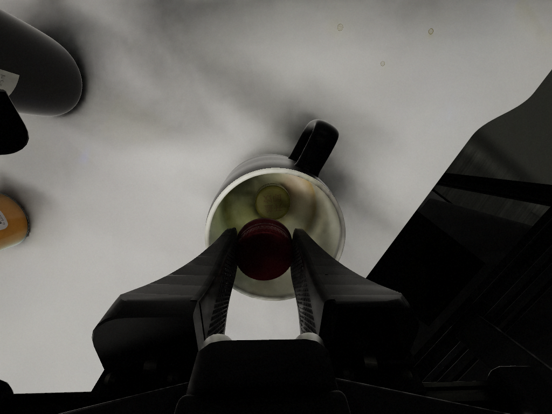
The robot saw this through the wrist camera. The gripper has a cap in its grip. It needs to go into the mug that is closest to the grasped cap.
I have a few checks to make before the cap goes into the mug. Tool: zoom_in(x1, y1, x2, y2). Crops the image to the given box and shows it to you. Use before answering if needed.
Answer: zoom_in(70, 50, 380, 360)
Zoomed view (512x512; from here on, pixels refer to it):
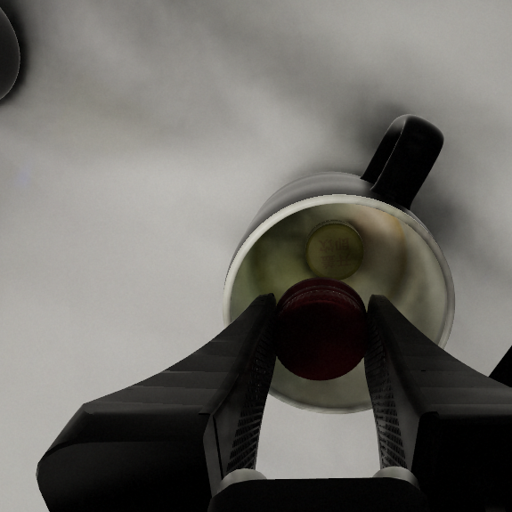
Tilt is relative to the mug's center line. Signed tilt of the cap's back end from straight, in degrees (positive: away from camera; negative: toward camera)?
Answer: +5°
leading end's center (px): (320, 320)
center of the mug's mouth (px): (341, 313)
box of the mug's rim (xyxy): [230, 203, 449, 409]
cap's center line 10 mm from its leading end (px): (321, 335)
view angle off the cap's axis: 28°
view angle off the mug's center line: 23°
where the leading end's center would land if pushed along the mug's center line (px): (320, 314)
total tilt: 5°
